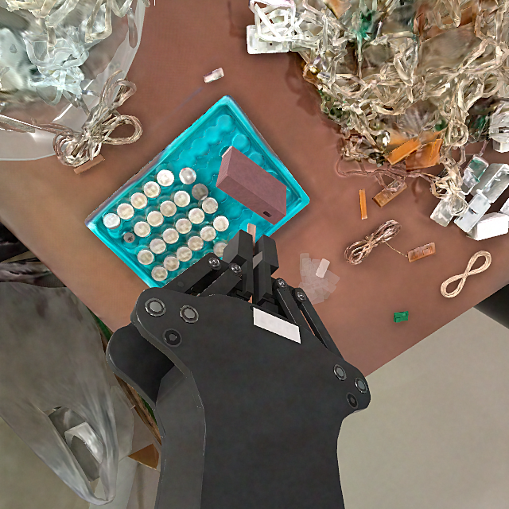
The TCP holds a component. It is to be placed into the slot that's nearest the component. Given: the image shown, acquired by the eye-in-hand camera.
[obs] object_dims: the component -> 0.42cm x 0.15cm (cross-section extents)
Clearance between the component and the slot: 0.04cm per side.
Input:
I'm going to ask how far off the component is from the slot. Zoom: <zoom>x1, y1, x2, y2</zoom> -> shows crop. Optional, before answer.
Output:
<zoom>190, 170, 290, 270</zoom>
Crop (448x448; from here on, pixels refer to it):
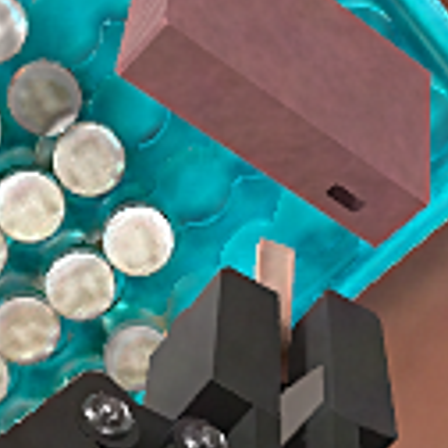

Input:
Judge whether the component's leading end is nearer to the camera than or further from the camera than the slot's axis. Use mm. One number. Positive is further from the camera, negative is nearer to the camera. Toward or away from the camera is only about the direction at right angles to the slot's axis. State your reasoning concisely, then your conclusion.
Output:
Leading end at (276, 247), slot at (345, 198)
Gap along the axis ≈ 15.2 mm
Pushed straight in, it lands at (285, 161)
Its miss has a component of 31.8 px nearer to the camera
Scale that way ≈ 6.3 px/mm
Offset = 31.8 / 6.3 = 5.0 mm
Final answer: -5.0

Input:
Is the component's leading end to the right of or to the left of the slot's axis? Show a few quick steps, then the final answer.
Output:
Leading end at (276, 247), slot at (345, 198)
Gap along the axis ≈ 15.2 mm
Pushed straight in, it lands at (285, 161)
Its miss has a component of 63.4 px to the left
Scale that way ≈ 8.14 px/mm
Offset = 63.4 / 8.14 = 7.8 mm
Final answer: left

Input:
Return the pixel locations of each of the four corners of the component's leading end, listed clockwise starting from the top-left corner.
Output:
(261, 236), (295, 248), (290, 257), (256, 246)

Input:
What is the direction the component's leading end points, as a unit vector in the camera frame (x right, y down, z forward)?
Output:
[0.04, -0.72, 0.70]

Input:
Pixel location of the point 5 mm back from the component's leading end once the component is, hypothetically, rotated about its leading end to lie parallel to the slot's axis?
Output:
(272, 277)
